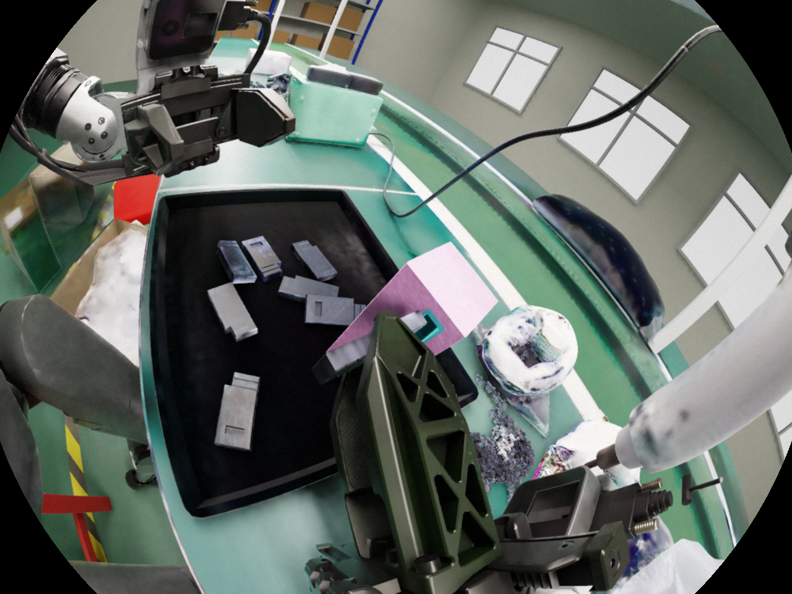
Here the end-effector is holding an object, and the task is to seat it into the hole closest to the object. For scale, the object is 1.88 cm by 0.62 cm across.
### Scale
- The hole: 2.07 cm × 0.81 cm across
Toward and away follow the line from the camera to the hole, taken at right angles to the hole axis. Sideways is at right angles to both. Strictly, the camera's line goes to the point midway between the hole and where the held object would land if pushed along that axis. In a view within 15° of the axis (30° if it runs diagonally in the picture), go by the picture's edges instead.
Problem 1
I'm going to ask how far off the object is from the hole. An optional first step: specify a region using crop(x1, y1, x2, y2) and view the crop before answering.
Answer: crop(290, 260, 460, 430)
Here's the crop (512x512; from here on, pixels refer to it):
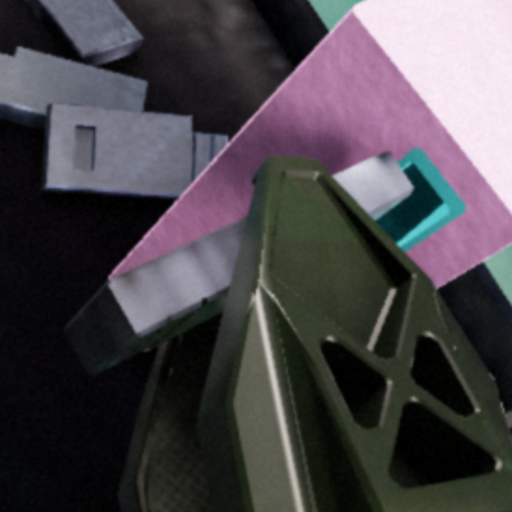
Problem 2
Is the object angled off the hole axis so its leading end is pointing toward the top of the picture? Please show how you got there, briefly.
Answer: Leading end at [360, 202]
30 mm back along its center line: [179, 294]
If it were straight, that would be at [196, 323]
The difference has a component of 33.2 px toward the top of the picture
At about 9.24 px/mm, that's 33.2 / 9.24 = 3.6 mm
Its back end leans asin(3.6 / 30) = 7° that way, so its leading end points toward the bottom of the picture
Answer: no
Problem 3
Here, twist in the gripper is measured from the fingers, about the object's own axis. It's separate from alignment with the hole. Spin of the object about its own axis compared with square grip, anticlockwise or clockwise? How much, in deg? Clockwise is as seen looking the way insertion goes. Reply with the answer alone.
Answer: 5° clockwise
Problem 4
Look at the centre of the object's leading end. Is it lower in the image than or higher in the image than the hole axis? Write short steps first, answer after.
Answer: Leading end at [360, 202], hole at [385, 220]
Gap along the axis ≈ 2.9 mm
Pushed straight in, it lands at [373, 192]
Its miss has a component of 29.1 px toward the top of the picture
Scale that way ≈ 7.54 px/mm
Offset = 29.1 / 7.54 = 3.9 mm
Answer: higher
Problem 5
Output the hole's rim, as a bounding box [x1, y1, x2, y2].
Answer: [326, 160, 451, 272]
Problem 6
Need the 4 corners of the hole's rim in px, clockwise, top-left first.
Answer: [326, 227], [411, 160], [451, 211], [362, 272]
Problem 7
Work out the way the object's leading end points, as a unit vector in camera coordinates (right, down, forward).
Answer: [0.68, -0.27, 0.69]
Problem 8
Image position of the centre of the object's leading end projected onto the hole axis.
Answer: [372, 230]
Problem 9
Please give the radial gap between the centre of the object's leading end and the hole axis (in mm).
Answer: 4.1
